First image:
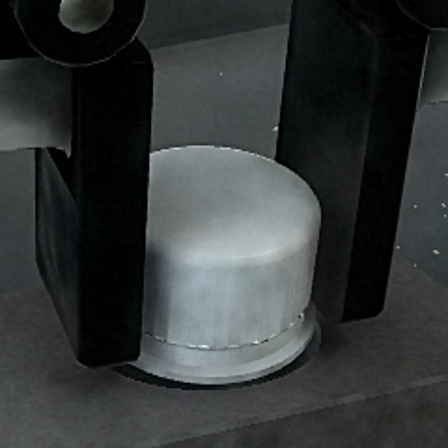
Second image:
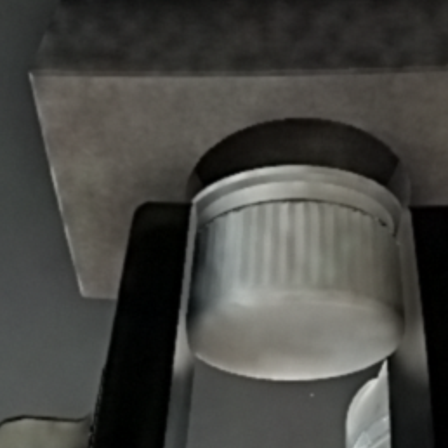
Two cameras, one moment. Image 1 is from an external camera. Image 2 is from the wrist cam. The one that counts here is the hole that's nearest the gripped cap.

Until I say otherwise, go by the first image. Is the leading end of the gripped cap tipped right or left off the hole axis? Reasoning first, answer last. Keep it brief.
Leading end at (202, 311)
10 mm back along its center line: (208, 242)
If it were straight, that would be at (203, 234)
The difference has a component of 5.8 px right
At about 8.44 px/mm, that's 5.8 / 8.44 = 0.7 mm
Its rear end leans asin(0.7 / 10) = 4° that way, so its leading end points left
Answer: left
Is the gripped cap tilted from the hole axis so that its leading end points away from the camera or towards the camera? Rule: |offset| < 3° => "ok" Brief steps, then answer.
If it were straight, the gripped cap would be seen about 64° from end-on
It's seen about 53° from end-on
Its rear end leans 64 - 53 = 11° towards the camera, so its leading end points away from the camera
Answer: away
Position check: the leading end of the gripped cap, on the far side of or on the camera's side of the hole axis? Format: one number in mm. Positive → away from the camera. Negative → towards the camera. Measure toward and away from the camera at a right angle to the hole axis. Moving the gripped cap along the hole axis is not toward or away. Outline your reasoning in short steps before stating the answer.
The first image: leading end at (202, 311), hole at (204, 331)
The second image: leading end at (294, 225), hole at (297, 205)
Let g be the gap along the axis, d the offset away from the first image's camera, and s the offset to the right in the first image
s ≈ -0.3 mm
In the first image it looks 2.4 mm out along the axis: 0.89 g + 0.45 d = 2.4
In the second image it looks 2.5 mm out along the axis: 0.7 g - 0.65 d + 0.29 s = 2.5
Solving: g = 3.0 mm, d = -0.7 mm
Answer: -0.7
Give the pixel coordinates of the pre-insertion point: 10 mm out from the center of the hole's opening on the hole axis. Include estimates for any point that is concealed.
(205, 255)
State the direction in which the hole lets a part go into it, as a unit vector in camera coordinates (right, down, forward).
[-0.01, 0.97, 0.25]
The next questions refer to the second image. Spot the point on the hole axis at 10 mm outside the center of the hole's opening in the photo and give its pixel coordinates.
(299, 264)
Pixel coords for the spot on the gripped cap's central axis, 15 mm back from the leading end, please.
(292, 334)
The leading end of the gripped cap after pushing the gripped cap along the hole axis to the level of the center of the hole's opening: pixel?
(293, 208)
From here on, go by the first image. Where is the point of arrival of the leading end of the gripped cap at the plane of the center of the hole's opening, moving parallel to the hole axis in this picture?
(202, 333)
